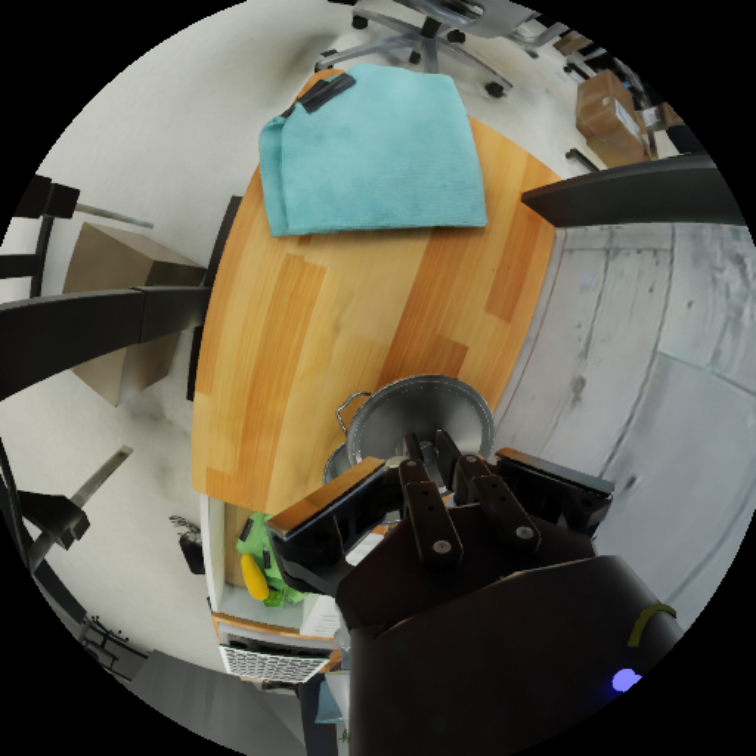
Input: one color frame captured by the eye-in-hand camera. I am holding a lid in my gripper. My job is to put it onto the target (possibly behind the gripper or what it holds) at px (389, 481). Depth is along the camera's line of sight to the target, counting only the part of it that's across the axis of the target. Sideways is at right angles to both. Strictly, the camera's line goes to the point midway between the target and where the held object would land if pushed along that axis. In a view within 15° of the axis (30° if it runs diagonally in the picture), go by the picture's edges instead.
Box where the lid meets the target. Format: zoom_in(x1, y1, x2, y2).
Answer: zoom_in(170, 170, 580, 580)
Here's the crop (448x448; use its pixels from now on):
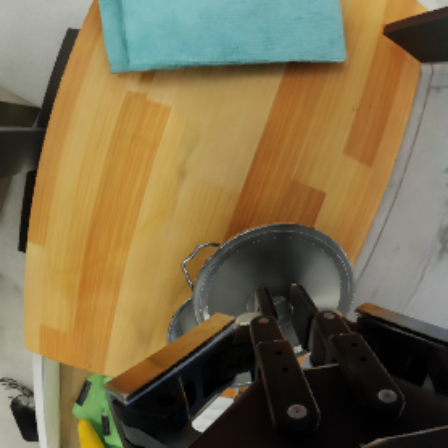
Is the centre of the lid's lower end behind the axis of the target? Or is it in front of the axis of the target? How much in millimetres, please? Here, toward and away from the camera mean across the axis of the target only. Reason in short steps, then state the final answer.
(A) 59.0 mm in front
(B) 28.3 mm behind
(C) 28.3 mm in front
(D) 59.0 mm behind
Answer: Leading end at (276, 300), target at (239, 340)
Gap along the axis ≈ 12.6 mm
Pushed straight on, it lands at (270, 290)
Its miss has a component of 34.2 px toward the viewer
Scale that way ≈ 1.21 px/mm
Offset = 34.2 / 1.21 = 28.3 mm
Answer: C
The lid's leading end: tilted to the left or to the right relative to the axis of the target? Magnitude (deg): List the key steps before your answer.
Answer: Leading end at (276, 300)
10 mm back along its center line: (279, 310)
If it were straight, that would be at (281, 309)
The difference has a component of 2.3 px to the left
At about 1.76 px/mm, that's 2.3 / 1.76 = 1.3 mm
Its tail end leans asin(1.3 / 10) = 7° that way, so its leading end points to the right
Answer: 7° right
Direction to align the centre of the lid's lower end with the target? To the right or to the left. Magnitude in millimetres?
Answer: 30.9 mm left
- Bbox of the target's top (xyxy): [166, 276, 307, 388]
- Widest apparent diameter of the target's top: 143 px
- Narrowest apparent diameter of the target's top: 108 px
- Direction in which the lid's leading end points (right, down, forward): [-0.02, -0.33, 0.94]
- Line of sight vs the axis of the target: 40°
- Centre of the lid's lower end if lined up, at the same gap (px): (243, 352)
